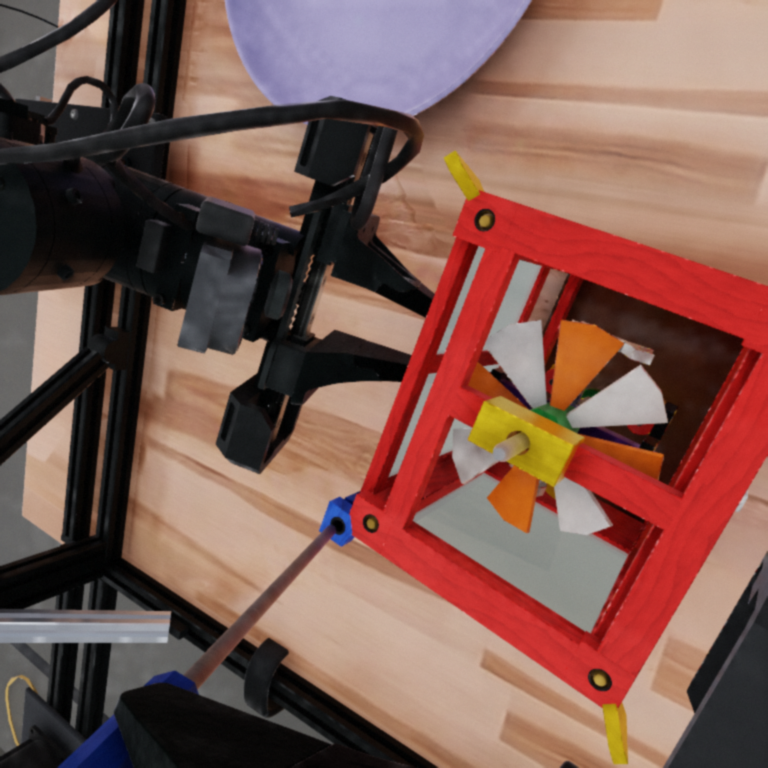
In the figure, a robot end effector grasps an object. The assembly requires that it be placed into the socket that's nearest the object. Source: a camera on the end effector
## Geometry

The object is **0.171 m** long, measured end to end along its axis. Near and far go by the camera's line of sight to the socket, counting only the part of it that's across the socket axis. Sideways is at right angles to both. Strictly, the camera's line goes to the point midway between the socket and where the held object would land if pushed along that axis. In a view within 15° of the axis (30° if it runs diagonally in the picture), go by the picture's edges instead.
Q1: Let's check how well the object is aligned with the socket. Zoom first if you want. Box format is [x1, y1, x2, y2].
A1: [250, 490, 350, 590]
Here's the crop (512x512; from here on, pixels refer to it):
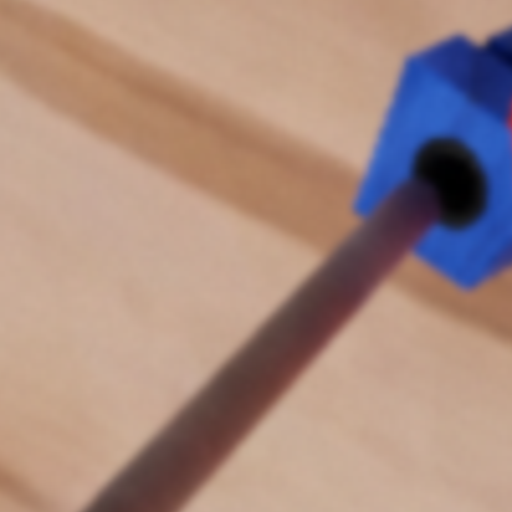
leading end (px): (425, 194)
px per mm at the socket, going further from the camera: 9.3
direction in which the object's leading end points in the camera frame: [0.17, -0.03, 0.99]
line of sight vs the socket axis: 39°
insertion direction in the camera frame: [0.51, -0.09, 0.86]
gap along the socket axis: 3.6 mm
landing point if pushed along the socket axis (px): (450, 181)
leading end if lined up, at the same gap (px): (424, 195)
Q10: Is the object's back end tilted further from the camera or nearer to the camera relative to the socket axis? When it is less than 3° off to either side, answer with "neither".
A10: nearer
